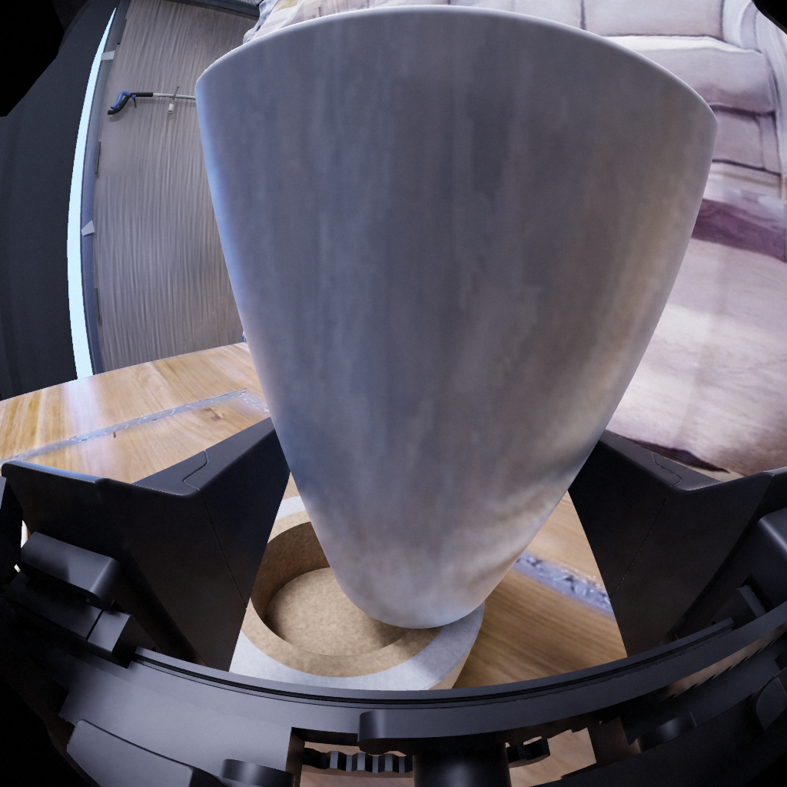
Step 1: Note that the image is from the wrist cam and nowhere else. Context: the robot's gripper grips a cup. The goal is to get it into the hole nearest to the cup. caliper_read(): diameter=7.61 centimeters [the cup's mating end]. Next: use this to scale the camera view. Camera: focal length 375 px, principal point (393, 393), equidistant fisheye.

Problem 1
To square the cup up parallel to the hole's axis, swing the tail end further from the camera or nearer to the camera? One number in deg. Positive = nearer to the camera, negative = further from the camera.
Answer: -16

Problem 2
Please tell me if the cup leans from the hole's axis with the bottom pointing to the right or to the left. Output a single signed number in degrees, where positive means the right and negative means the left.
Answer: 3

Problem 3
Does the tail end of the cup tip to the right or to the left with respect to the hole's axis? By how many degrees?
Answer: Left, 3 degrees

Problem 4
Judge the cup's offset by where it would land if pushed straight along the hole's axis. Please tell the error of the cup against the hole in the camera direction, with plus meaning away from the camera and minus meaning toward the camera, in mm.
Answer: +8.4 mm

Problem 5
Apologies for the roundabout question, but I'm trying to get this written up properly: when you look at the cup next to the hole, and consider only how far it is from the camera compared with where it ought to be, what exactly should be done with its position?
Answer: Move it closer to the camera

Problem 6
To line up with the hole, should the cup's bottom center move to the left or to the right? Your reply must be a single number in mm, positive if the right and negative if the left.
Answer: -31.2
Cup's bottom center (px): (416, 548)
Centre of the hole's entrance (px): (339, 576)
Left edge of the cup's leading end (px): (331, 544)
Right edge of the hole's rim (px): (431, 582)
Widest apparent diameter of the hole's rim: 183 px
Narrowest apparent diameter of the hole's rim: 137 px
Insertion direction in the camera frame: [-0.07, 0.92, 0.38]
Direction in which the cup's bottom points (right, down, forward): [-0.01, 0.79, 0.61]
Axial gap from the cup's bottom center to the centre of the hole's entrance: 11.9 mm
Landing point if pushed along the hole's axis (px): (414, 567)
